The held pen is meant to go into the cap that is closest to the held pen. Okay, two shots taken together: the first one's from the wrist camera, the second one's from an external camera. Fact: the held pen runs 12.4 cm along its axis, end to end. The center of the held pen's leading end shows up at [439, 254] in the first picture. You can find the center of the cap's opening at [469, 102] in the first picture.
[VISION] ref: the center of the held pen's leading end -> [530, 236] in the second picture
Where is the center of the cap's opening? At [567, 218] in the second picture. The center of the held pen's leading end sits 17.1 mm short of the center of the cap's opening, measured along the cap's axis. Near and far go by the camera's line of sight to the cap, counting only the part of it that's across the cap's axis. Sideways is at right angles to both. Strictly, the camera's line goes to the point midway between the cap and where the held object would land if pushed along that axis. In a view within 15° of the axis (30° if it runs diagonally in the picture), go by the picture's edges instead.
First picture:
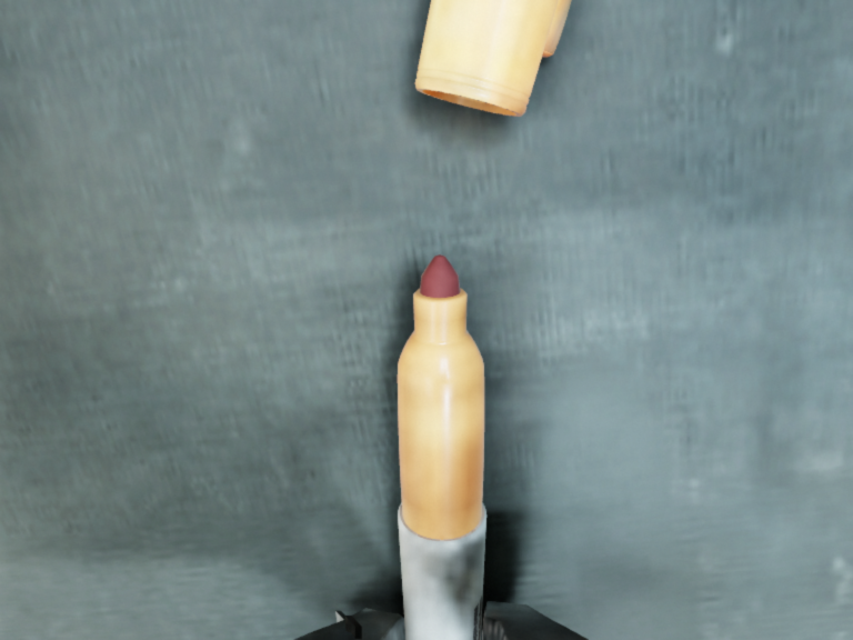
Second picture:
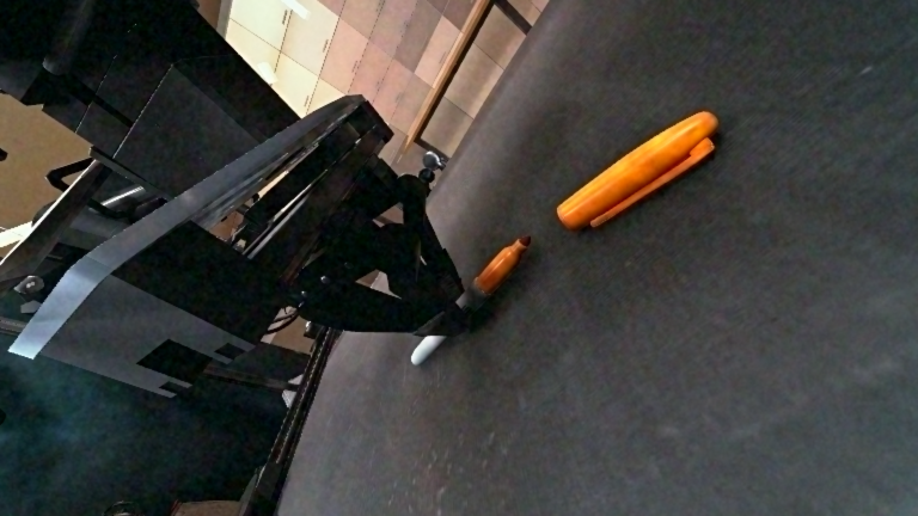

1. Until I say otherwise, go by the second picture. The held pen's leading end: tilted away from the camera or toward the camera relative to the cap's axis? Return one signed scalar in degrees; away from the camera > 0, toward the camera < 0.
+9

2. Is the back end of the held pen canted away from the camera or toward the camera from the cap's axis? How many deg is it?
9° toward

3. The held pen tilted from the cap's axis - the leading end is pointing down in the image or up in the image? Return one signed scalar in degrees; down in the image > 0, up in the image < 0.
-11

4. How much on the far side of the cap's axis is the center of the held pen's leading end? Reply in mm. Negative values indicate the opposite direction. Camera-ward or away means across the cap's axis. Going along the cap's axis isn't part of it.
-3.5

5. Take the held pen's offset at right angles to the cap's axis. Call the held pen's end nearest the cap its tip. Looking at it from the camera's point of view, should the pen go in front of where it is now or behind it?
behind

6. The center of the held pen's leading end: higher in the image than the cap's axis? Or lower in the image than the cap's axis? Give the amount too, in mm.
3.3 mm higher

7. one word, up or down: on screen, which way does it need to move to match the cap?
down
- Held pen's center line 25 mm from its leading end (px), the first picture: [441, 438]
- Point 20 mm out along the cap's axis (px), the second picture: [532, 242]
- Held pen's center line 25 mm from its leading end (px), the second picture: [498, 271]
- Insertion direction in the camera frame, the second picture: [0.55, -0.47, -0.69]
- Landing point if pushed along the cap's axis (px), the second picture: [559, 214]
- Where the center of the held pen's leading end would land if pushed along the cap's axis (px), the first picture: [478, 101]

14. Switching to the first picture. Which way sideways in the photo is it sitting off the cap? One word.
right

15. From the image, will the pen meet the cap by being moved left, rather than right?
Yes
